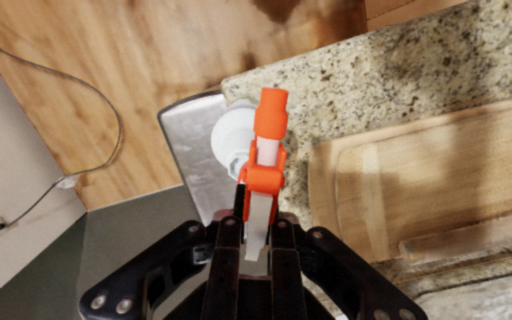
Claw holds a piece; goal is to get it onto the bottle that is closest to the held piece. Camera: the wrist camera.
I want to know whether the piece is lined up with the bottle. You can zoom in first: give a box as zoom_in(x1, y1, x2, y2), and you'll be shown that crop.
zoom_in(210, 110, 340, 240)
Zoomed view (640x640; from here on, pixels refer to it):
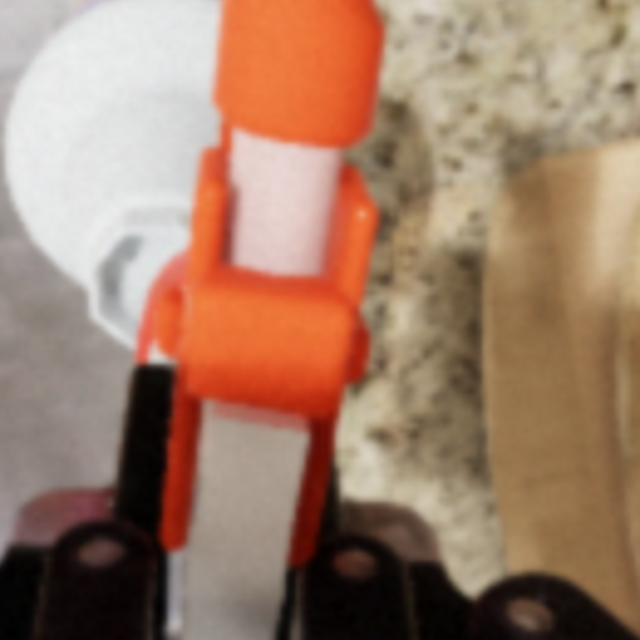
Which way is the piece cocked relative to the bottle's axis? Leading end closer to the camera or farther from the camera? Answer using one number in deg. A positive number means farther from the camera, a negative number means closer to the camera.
0
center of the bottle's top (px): (156, 288)
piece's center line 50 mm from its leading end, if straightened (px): (245, 476)
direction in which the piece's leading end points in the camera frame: [0.02, -0.36, 0.93]
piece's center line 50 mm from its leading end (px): (231, 476)
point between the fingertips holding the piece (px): (230, 423)
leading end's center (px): (236, 323)
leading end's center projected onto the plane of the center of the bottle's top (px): (233, 276)
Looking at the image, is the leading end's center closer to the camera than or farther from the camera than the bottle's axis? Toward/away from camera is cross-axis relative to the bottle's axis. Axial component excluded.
closer
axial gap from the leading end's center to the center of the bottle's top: 21.7 mm
